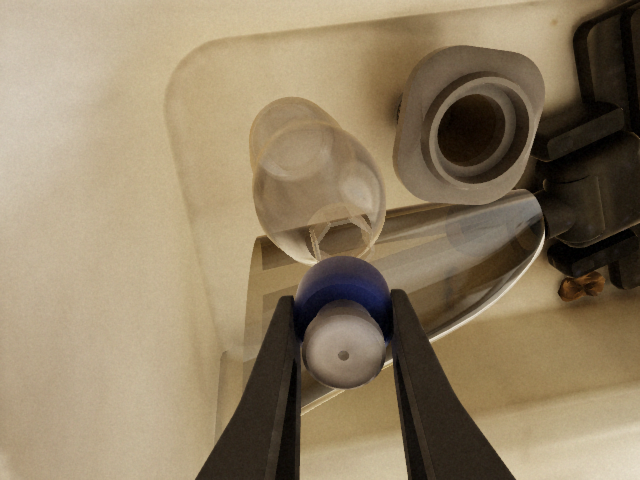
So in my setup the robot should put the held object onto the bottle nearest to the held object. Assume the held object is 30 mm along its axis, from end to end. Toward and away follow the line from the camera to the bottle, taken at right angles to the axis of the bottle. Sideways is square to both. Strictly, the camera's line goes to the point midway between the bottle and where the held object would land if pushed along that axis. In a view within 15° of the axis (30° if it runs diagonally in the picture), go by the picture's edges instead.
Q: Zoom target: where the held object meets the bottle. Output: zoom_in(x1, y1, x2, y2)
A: zoom_in(210, 130, 490, 410)
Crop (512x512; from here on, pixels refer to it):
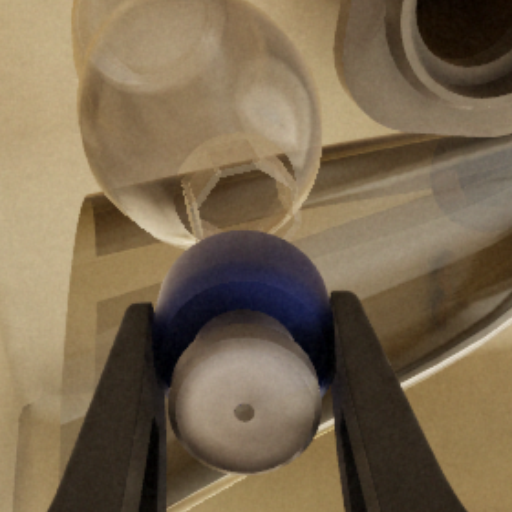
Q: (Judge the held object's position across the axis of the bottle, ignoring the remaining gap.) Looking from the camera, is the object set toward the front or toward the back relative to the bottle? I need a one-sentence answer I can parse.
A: It is set toward the back.
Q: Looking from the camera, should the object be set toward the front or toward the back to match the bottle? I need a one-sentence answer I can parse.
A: It should be set toward the front.
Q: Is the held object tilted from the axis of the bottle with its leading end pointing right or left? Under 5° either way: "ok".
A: Right
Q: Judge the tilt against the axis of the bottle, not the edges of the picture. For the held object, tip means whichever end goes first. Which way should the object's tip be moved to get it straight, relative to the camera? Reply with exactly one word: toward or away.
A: toward
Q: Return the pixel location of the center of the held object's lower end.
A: [243, 311]
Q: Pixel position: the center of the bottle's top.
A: [247, 215]
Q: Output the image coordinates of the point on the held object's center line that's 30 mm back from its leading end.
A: [244, 412]
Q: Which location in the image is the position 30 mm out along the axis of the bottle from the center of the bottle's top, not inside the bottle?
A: [288, 298]
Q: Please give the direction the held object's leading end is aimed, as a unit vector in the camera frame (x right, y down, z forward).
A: [0.04, -0.27, 0.96]
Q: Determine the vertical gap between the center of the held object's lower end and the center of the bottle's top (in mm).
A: 26.1 mm
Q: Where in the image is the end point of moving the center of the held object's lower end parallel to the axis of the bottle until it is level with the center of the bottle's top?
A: [214, 238]
